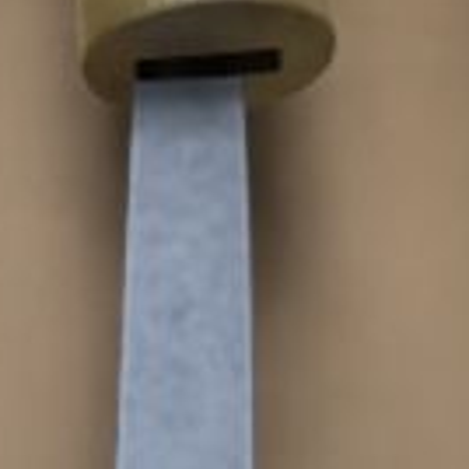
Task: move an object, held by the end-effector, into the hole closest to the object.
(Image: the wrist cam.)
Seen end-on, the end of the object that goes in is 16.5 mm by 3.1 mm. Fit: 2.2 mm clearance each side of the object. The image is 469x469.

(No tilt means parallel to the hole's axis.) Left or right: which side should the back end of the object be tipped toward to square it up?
Right
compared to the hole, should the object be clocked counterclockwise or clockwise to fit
clockwise
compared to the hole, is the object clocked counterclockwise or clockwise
counterclockwise
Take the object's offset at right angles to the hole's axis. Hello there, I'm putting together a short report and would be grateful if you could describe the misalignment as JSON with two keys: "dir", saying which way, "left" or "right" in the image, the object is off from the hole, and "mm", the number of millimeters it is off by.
{"dir": "left", "mm": 3.2}
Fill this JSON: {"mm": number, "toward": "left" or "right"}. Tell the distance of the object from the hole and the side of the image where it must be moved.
{"mm": 3.2, "toward": "right"}
